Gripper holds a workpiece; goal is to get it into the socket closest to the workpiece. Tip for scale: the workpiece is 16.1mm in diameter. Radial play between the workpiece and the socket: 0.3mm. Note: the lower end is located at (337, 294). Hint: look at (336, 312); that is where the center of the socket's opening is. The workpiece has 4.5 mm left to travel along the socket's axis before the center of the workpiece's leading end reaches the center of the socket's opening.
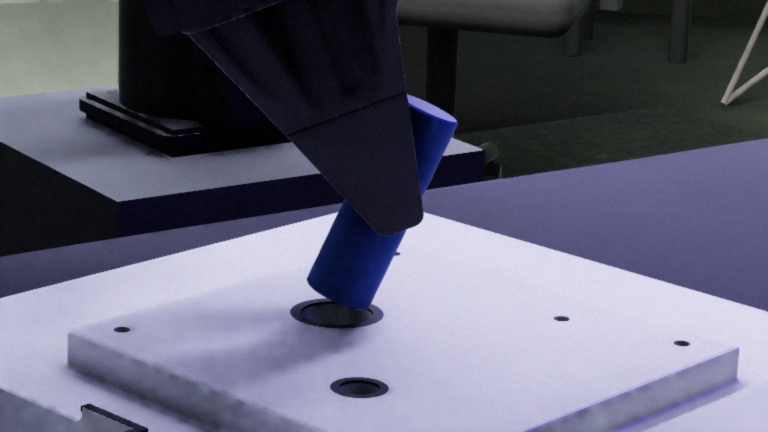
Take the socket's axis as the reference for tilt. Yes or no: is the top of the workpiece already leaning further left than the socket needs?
no
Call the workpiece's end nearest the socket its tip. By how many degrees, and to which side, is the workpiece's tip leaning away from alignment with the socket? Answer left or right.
23 degrees, left
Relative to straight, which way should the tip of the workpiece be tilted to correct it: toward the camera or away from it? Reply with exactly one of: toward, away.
away
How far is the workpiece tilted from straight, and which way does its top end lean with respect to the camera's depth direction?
3 degrees, top end away from the camera
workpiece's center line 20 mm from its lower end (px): (373, 219)
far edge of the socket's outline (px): (337, 301)
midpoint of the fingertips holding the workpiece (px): (393, 216)
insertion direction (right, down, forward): [-0.04, 0.96, 0.28]
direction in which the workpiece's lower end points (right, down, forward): [-0.43, 0.88, 0.20]
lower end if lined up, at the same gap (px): (337, 294)
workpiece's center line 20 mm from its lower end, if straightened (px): (339, 212)
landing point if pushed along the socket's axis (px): (336, 312)
